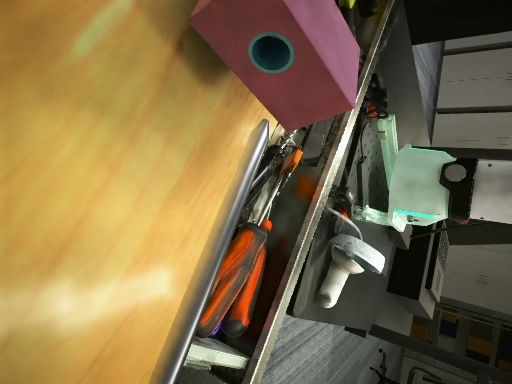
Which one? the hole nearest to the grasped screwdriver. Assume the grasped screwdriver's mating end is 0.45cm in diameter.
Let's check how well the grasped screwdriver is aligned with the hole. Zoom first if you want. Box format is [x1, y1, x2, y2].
[140, 0, 420, 280]
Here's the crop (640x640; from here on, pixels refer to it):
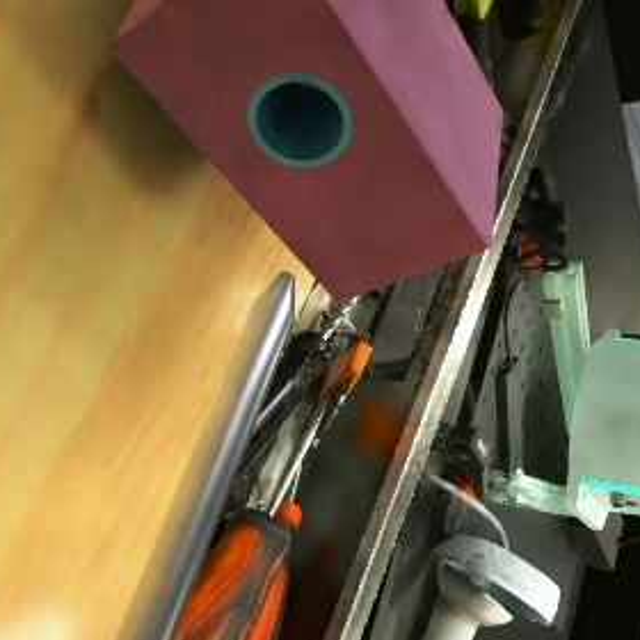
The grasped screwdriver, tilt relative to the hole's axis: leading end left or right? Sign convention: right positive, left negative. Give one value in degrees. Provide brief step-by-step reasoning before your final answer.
Leading end at (287, 276)
20 mm back along its center line: (211, 462)
If it were straight, that would be at (239, 454)
The difference has a component of 24.4 px left
At about 11.86 px/mm, that's 24.4 / 11.86 = 2.1 mm
Its rear end leans asin(2.1 / 20) = 6° that way, so its leading end points right
=> 6
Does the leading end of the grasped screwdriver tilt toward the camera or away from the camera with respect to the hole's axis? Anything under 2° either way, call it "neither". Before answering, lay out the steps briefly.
If it were straight, the grasped screwdriver would be seen about 48° from end-on
It's seen about 58° from end-on
Its rear end leans 58 - 48 = 10° away from the camera, so its leading end points toward the camera
=> toward
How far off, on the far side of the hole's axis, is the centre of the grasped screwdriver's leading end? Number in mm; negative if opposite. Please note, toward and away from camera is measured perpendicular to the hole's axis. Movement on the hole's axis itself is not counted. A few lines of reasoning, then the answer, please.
Leading end at (287, 276), hole at (299, 123)
Gap along the axis ≈ 20.6 mm
Pushed straight in, it lands at (324, 138)
Its miss has a component of 6.8 px away from the camera
Scale that way ≈ 7.91 px/mm
Offset = 6.8 / 7.91 = 0.9 mm
=> 0.9
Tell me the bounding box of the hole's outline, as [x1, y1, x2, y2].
[255, 82, 343, 160]
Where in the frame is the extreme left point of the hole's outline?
(256, 110)
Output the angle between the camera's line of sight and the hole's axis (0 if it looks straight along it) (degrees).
37°
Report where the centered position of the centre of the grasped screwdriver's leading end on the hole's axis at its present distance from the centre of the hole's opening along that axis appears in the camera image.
(258, 260)
